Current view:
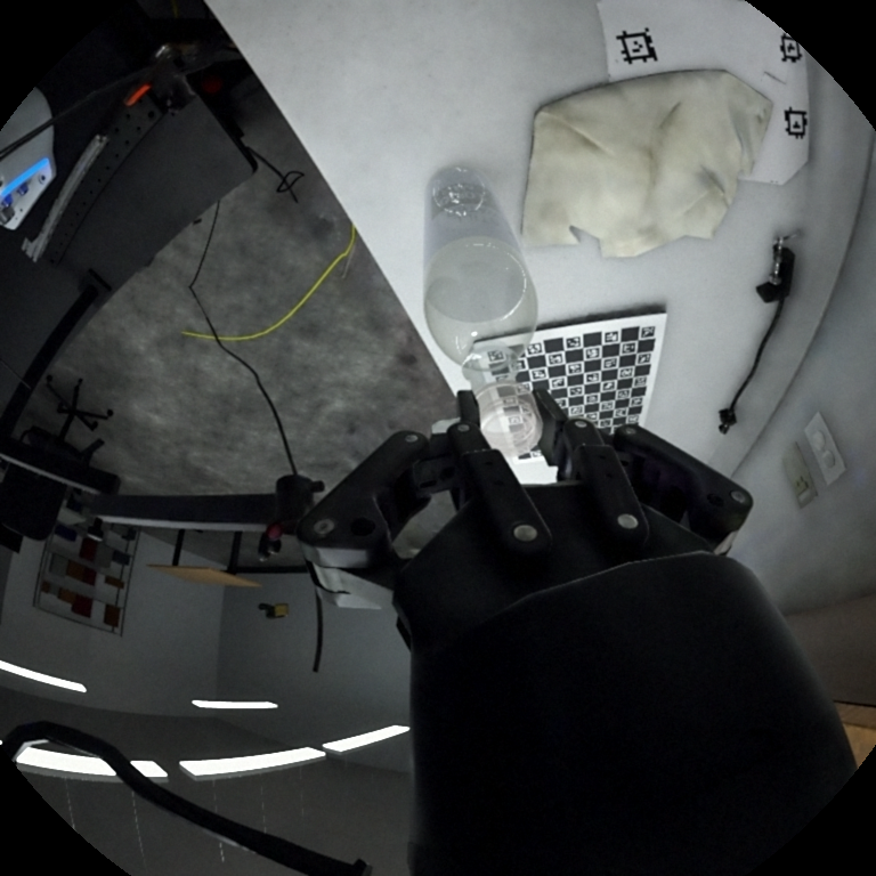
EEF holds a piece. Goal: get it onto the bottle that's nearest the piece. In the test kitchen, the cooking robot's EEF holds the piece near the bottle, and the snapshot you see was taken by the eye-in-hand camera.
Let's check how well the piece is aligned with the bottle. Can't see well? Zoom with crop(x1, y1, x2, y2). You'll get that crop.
crop(400, 280, 610, 490)
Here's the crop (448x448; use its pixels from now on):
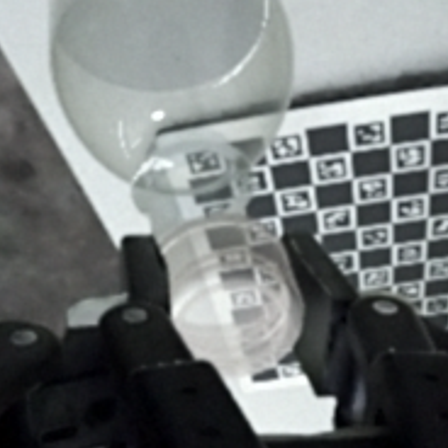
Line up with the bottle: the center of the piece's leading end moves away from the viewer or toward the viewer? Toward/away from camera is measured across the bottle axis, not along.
away
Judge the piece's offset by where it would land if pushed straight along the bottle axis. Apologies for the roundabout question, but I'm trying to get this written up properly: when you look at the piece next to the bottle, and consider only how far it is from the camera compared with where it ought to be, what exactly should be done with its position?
Move it farther from the camera
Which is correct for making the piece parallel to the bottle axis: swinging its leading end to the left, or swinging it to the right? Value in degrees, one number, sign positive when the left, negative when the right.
-4
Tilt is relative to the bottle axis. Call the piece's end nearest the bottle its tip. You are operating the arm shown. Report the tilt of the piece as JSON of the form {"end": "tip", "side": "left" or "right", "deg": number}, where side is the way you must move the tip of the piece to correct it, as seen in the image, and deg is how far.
{"end": "tip", "side": "right", "deg": 4}
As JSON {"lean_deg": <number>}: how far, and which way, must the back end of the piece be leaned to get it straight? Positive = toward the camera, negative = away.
{"lean_deg": -15}
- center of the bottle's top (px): (194, 193)
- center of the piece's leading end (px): (217, 271)
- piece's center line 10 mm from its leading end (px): (225, 300)
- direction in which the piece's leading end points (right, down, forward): [-0.02, -0.67, 0.74]
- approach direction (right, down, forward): [-0.02, -0.84, 0.54]
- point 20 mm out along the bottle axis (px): (203, 256)
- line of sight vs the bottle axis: 48°
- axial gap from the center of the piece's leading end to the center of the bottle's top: 29.6 mm
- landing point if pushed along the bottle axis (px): (202, 174)
